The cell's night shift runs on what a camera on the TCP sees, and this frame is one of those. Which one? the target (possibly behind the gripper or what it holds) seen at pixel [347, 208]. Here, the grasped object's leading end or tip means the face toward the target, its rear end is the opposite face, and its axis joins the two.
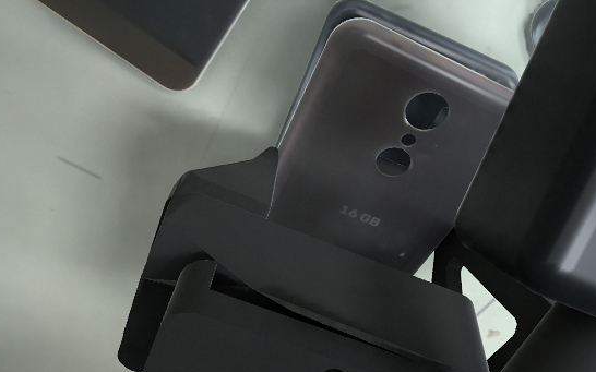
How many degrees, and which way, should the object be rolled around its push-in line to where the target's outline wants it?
2° counterclockwise.

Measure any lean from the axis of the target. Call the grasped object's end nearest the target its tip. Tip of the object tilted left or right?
Right

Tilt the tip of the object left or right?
Left

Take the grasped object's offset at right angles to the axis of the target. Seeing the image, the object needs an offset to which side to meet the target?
The right

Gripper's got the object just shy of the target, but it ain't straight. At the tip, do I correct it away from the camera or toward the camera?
Away
